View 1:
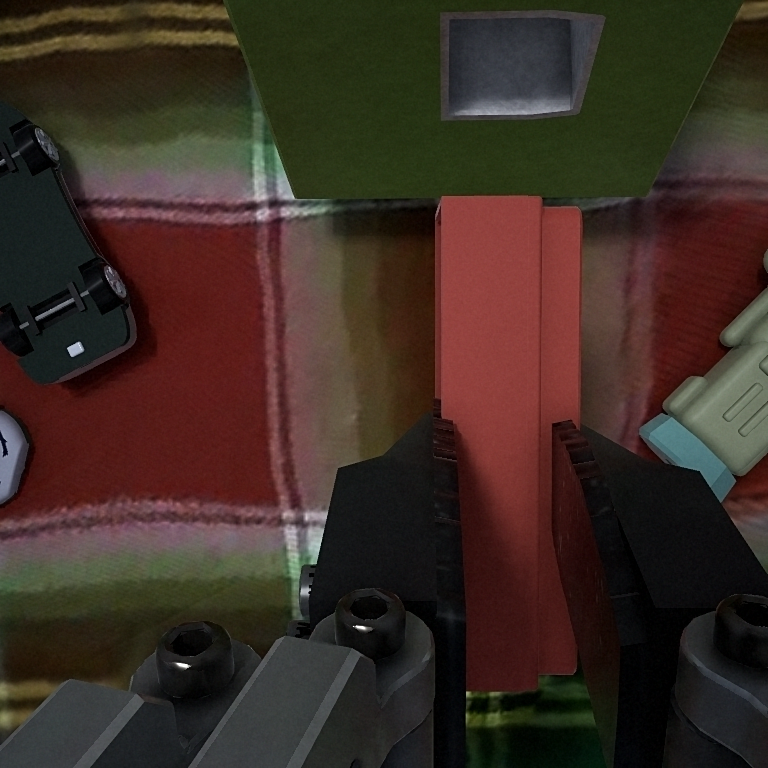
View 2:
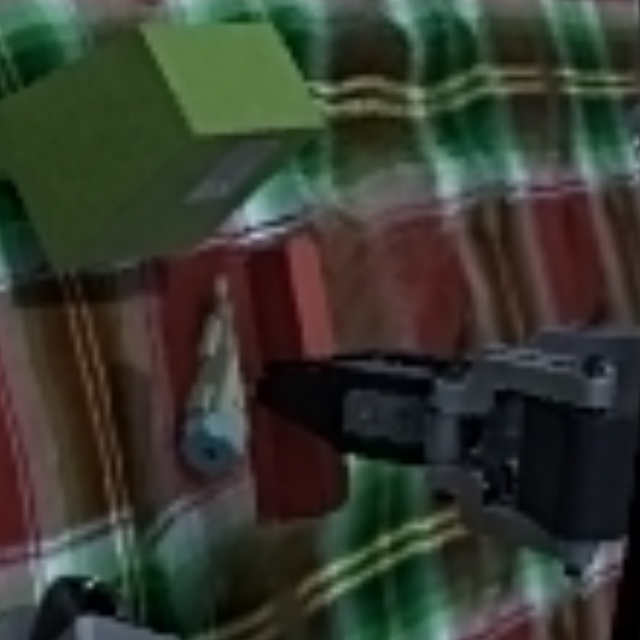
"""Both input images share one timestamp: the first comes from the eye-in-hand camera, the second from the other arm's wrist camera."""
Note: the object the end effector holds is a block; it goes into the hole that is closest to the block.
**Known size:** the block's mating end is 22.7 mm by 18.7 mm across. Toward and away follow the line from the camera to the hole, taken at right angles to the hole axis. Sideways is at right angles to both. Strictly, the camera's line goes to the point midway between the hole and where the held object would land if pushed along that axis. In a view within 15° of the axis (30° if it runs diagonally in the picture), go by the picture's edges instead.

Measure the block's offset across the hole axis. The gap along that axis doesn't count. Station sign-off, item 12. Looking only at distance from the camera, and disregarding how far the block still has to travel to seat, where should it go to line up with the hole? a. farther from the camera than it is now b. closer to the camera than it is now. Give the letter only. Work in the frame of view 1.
a
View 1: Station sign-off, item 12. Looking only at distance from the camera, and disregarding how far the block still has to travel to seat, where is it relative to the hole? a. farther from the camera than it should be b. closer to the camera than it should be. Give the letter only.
b
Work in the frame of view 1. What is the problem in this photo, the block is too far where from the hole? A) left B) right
A
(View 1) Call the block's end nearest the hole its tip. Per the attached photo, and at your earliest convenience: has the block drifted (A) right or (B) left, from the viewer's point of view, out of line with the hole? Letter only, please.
B
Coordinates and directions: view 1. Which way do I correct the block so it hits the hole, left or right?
right
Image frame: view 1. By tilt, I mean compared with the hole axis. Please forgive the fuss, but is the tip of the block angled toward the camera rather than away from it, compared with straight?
Yes
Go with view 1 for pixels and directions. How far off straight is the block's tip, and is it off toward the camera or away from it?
19.1°, toward the camera
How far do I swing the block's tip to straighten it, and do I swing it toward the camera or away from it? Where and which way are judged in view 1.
19.1°, away from the camera
